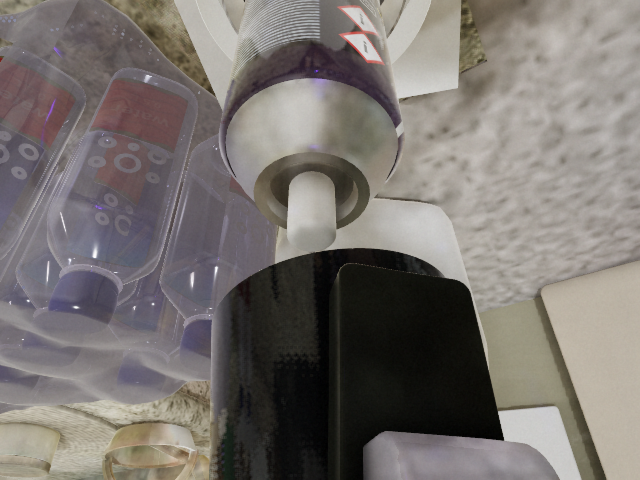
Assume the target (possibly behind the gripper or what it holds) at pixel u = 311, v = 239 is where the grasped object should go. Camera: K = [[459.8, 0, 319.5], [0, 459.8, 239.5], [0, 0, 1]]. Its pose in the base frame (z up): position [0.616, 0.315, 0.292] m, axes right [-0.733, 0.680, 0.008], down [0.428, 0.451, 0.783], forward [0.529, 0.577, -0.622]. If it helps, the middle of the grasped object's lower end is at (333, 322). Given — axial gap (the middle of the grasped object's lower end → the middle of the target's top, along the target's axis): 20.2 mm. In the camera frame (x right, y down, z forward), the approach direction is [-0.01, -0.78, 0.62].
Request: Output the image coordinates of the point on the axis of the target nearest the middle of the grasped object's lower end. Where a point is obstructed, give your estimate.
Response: (311, 313)

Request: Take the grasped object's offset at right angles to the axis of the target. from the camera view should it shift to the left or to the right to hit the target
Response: to the left

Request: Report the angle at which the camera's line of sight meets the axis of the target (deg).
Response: 51.5

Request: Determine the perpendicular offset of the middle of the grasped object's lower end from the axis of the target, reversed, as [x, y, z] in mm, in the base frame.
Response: [0.9, -6.2, 0.0]

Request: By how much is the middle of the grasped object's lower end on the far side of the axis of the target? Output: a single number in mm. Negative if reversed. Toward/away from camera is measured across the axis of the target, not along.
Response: +4.0

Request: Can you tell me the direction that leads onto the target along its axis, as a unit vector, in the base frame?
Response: [0.00, 0.00, -1.00]

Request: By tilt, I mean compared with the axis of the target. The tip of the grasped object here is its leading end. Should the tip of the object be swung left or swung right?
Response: It should be swung right.

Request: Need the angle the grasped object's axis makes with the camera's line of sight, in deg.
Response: 61.1

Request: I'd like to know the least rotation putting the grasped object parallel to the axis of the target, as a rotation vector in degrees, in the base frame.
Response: [4, 6, 0]

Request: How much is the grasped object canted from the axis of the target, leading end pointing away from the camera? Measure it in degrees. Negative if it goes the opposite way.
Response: +1.1

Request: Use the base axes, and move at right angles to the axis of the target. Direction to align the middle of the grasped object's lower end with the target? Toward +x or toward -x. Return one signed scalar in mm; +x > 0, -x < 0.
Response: +0.9

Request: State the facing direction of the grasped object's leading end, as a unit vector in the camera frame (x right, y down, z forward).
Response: [-0.12, -0.77, 0.63]
